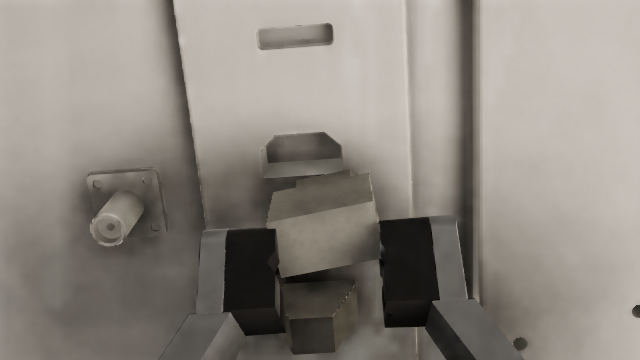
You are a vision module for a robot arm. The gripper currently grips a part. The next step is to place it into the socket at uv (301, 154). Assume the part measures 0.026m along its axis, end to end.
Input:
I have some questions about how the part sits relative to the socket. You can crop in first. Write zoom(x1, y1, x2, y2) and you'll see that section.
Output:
zoom(270, 80, 500, 310)
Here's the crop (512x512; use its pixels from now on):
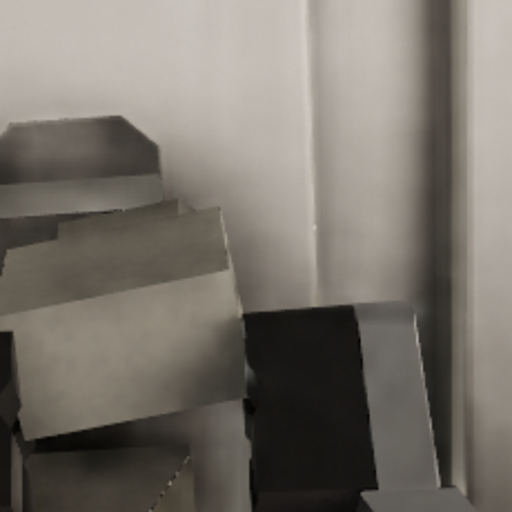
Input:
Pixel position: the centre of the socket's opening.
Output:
(70, 166)
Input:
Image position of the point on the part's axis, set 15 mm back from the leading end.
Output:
(125, 305)
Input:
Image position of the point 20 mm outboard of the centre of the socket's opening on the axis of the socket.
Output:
(60, 233)
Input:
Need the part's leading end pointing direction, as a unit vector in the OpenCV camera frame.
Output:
[0.02, -0.35, 0.94]
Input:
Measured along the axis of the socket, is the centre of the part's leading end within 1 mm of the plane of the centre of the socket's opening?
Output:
no
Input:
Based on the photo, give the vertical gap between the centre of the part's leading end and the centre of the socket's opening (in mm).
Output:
2.8 mm
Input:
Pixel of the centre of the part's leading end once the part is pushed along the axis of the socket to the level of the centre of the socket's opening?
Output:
(127, 237)
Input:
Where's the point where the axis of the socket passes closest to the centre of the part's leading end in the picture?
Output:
(68, 175)
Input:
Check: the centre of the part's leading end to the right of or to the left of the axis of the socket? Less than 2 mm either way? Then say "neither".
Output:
right
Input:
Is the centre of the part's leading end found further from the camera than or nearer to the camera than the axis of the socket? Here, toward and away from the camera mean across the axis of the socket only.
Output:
further
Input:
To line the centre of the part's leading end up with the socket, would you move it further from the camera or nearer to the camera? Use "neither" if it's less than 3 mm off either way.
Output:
nearer
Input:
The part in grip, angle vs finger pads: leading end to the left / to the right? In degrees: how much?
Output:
0°
